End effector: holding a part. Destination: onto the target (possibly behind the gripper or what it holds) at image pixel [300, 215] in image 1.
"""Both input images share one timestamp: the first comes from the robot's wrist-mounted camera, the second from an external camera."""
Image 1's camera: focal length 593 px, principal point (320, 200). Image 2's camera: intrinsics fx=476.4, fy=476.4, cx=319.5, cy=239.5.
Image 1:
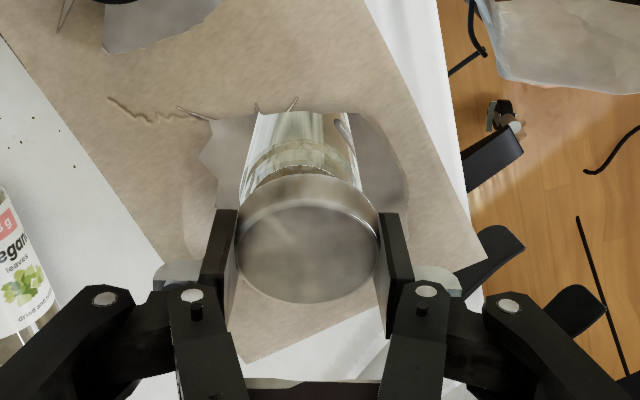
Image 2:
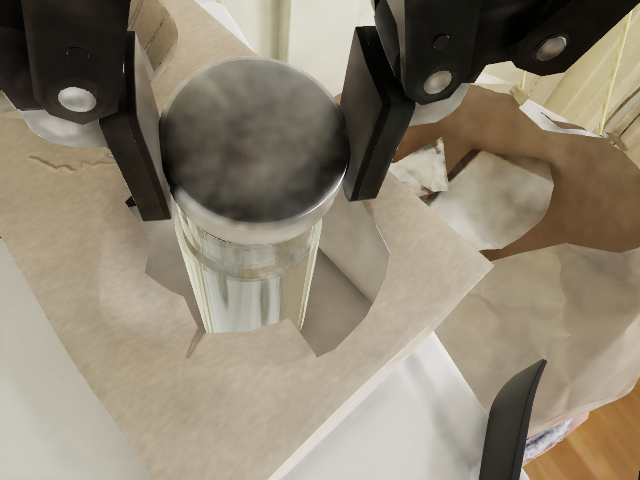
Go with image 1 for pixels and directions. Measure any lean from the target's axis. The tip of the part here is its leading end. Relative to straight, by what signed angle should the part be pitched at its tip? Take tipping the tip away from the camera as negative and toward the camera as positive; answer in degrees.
-15°
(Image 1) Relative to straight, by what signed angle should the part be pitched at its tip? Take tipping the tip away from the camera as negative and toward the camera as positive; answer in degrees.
-15°
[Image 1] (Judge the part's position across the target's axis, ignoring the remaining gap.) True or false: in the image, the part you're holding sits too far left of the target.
False
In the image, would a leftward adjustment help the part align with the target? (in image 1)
Yes
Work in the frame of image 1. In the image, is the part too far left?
No
